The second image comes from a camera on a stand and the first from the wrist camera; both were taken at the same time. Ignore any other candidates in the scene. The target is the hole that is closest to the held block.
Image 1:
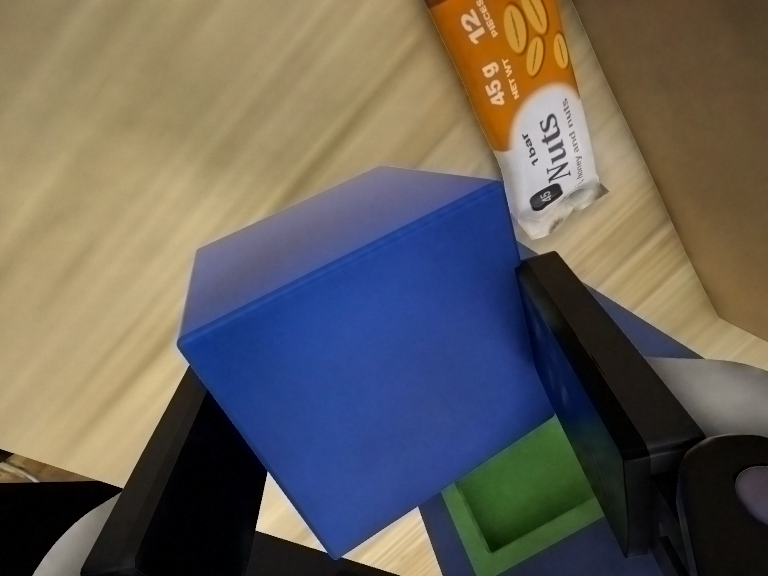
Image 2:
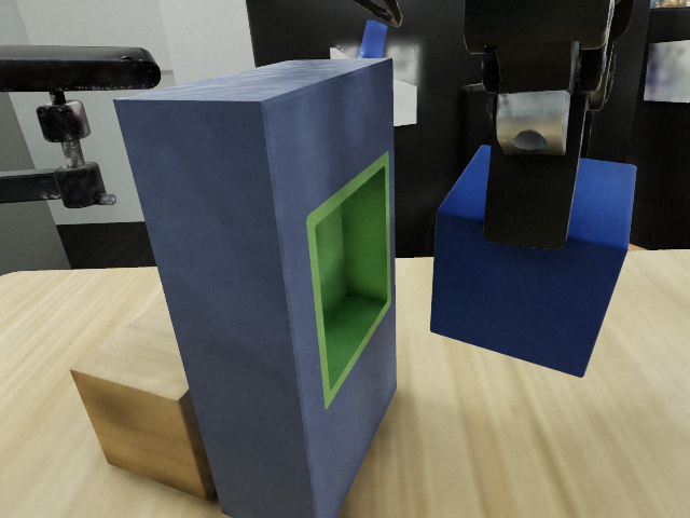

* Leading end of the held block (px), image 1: (400, 409)
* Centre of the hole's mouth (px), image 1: (528, 407)
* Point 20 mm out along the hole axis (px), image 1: (511, 359)
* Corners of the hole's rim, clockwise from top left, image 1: (410, 389), (554, 312), (708, 434), (487, 555)
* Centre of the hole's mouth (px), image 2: (359, 271)
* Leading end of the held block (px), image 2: (455, 236)
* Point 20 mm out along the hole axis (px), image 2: (417, 280)
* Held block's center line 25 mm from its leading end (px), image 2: (526, 252)
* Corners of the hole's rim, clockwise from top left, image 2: (314, 226), (384, 165), (387, 300), (330, 392)
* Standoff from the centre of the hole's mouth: 25.5 mm
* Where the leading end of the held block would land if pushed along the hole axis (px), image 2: (388, 229)
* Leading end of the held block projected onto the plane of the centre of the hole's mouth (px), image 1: (435, 465)

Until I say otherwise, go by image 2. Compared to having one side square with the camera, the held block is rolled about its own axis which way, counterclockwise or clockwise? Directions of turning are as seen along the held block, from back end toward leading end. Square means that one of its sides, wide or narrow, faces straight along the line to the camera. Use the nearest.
Counterclockwise

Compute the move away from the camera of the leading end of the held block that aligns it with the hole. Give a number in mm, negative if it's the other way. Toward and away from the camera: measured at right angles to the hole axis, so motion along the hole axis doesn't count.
-26.4

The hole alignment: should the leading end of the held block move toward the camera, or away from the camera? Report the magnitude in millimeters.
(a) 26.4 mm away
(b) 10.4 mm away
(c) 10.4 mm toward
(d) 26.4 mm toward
d

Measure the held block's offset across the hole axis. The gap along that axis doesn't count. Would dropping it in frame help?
Yes

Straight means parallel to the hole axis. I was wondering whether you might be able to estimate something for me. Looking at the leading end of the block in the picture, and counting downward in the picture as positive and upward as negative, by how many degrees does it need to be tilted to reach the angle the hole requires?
+6°

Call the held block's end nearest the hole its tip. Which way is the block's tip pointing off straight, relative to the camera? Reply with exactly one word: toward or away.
away

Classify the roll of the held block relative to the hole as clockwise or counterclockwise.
Counterclockwise

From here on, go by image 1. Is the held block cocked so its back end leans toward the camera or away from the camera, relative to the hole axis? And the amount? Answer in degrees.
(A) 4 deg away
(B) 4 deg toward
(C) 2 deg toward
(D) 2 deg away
A

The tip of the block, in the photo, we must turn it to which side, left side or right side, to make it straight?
right

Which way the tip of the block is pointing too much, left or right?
It points too much to the left.

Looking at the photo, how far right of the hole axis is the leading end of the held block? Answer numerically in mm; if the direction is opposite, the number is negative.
-30.6

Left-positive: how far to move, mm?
-30.6 mm
